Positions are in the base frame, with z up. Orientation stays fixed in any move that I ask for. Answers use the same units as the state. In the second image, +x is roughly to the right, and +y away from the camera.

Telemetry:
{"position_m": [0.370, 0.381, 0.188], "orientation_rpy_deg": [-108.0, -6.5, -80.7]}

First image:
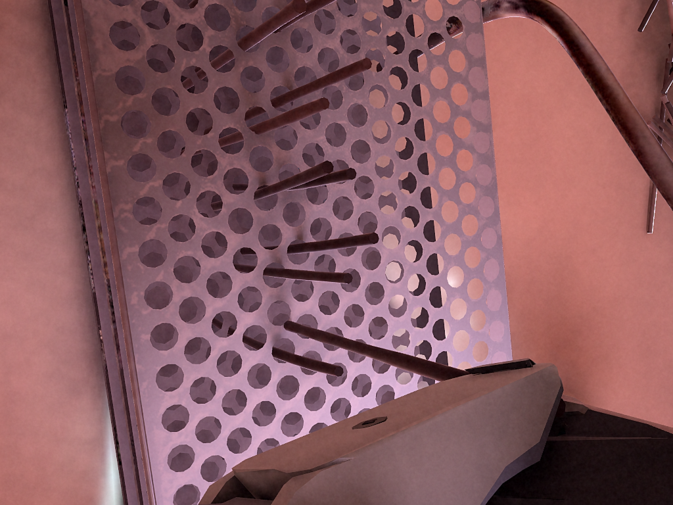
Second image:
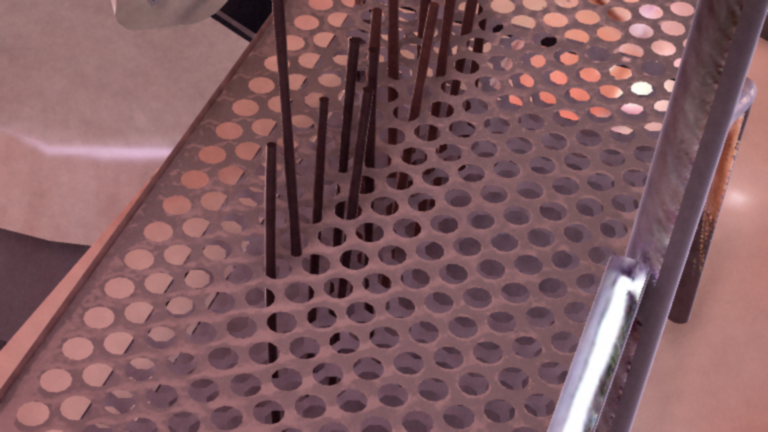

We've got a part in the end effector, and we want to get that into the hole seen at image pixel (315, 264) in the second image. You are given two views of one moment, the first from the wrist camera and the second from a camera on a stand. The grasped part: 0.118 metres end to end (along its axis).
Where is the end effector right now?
[0.370, 0.381, 0.188]
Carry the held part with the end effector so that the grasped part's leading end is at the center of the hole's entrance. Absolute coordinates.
[0.375, 0.377, 0.188]
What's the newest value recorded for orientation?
[-108.0, -6.5, -80.7]
